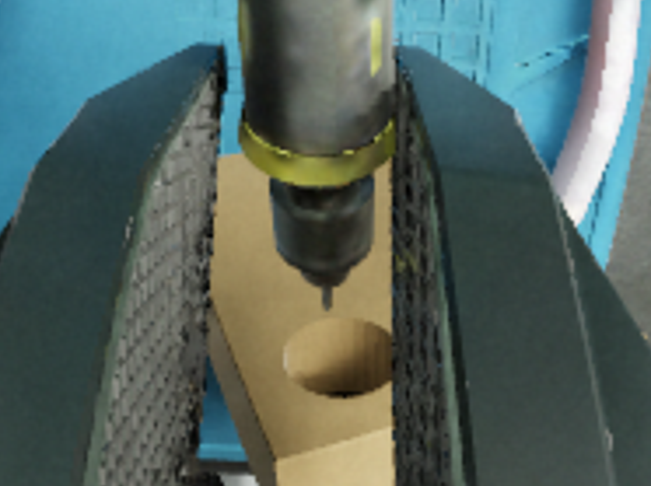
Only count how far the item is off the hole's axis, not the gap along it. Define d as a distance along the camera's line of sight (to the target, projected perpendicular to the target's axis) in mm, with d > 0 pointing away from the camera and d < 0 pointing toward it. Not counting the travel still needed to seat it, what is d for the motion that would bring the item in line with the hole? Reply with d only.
2.8

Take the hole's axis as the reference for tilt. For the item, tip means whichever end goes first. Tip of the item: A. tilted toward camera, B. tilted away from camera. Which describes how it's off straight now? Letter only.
B

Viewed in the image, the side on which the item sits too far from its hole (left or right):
Left

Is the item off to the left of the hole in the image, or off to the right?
It's off to the left.
